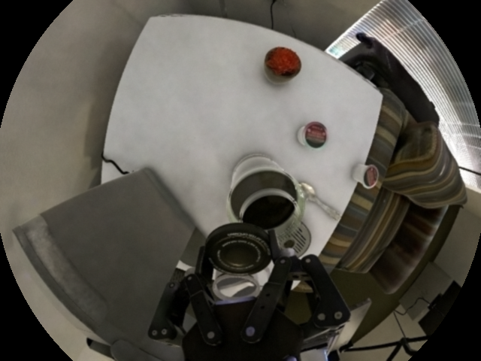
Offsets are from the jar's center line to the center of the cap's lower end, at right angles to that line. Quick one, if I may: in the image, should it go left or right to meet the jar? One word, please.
right
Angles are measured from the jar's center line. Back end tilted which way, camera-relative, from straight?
Away from the camera.
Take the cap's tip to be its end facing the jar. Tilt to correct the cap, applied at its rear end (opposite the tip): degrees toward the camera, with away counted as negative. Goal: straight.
6°
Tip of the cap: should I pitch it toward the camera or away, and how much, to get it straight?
Away, 6°
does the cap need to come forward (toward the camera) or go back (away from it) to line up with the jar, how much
forward, 23.9 mm
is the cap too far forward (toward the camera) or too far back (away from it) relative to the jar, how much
too far back, 23.9 mm
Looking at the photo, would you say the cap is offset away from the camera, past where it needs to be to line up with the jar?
Yes
